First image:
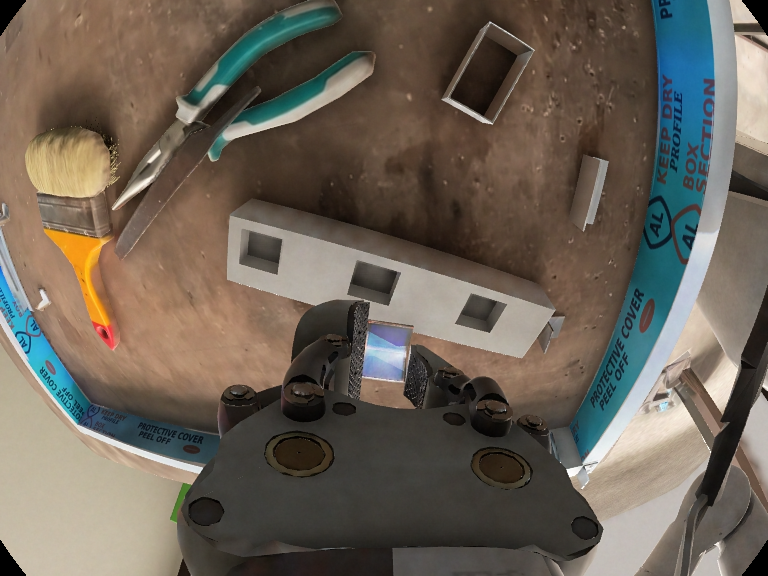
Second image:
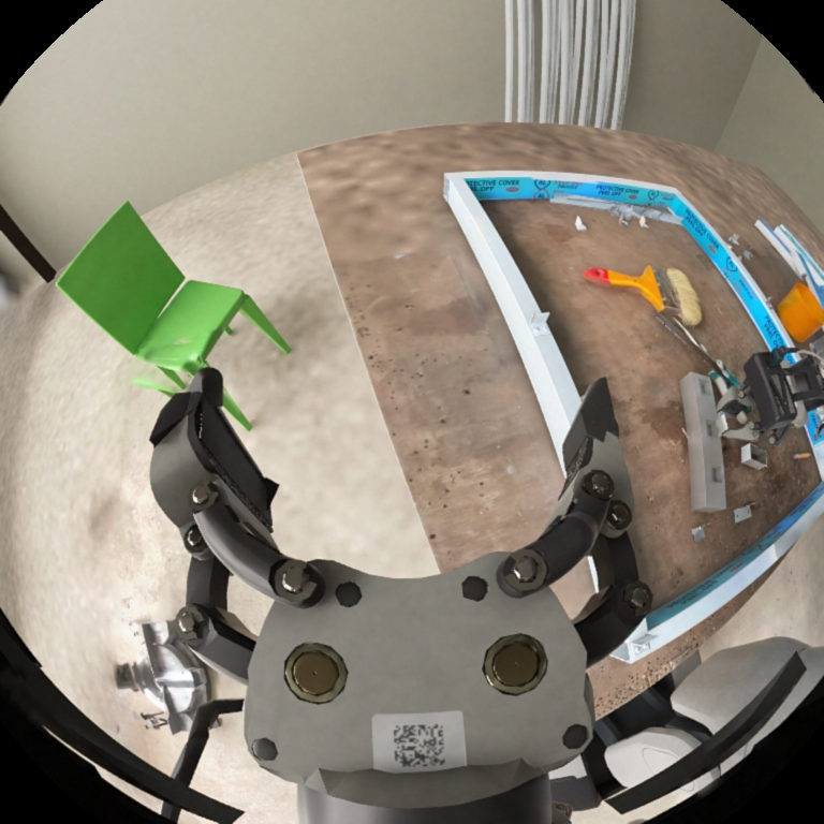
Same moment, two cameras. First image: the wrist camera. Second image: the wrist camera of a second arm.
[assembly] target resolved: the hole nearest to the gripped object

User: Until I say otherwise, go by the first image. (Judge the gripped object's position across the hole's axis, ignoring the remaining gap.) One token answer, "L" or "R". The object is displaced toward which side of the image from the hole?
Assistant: R
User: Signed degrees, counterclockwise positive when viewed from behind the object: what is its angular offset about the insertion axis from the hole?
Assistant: +8
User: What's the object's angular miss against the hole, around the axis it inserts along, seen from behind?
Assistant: 8 degrees counterclockwise
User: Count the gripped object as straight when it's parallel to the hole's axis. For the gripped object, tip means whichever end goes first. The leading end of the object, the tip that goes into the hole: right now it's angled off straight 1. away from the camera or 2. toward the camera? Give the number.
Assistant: 2
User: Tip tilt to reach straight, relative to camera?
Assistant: 4° away from the camera.
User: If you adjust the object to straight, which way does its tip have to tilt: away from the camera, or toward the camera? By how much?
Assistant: Away from the camera, 4 degrees
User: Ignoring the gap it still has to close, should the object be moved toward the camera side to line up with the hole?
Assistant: Yes
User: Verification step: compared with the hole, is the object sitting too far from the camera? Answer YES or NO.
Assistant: YES
